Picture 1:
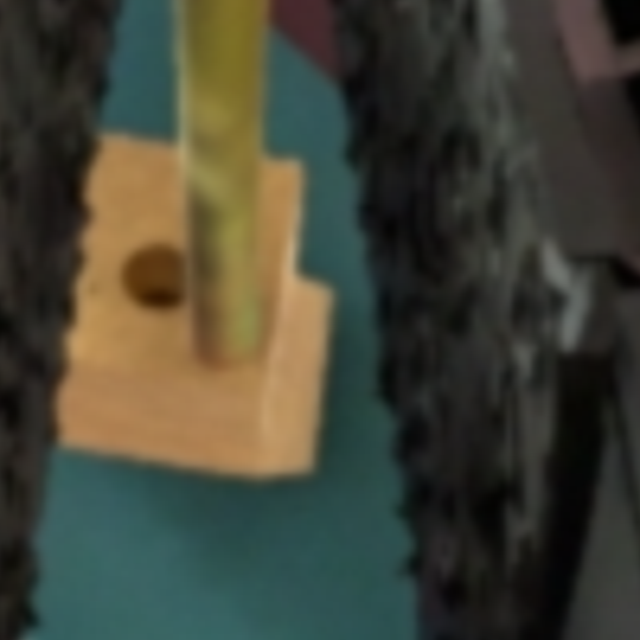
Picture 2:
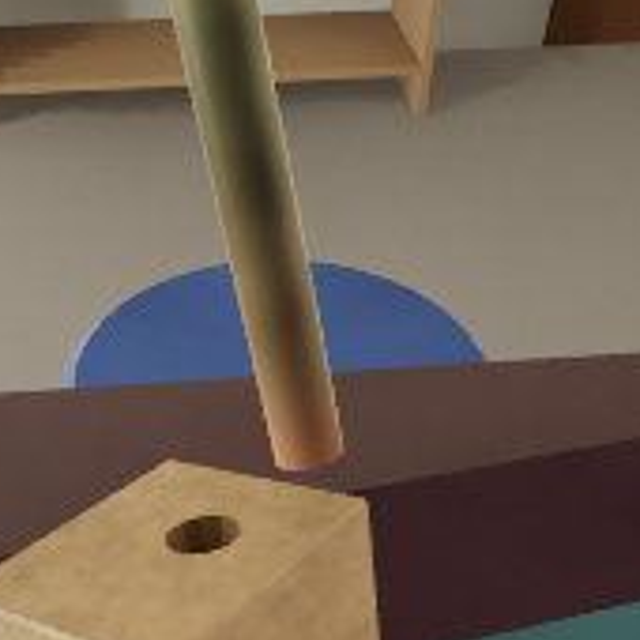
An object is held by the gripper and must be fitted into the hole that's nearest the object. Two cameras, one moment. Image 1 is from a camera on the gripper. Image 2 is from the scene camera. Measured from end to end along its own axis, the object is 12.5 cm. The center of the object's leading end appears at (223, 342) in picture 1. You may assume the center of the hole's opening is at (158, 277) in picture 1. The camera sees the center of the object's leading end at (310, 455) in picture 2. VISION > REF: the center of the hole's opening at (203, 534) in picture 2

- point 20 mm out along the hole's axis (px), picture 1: (154, 202)
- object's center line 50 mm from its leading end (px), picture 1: (225, 73)
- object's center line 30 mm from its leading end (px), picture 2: (229, 67)
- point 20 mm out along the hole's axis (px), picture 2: (160, 311)
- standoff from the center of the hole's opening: 5.7 mm
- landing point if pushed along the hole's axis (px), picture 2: (316, 513)
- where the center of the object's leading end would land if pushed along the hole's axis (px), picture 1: (222, 360)
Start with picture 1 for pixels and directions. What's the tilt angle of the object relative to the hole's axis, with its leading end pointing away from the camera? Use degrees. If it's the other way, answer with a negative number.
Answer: -5.2
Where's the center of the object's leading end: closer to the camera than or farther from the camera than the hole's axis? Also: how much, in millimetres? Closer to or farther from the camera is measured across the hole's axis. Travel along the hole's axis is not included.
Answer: closer, 8.7 mm
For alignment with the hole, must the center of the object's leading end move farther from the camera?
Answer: yes
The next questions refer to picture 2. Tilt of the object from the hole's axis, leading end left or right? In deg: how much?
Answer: right, 4.5 deg
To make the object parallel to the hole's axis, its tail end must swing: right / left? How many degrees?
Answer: right, 4.5 deg
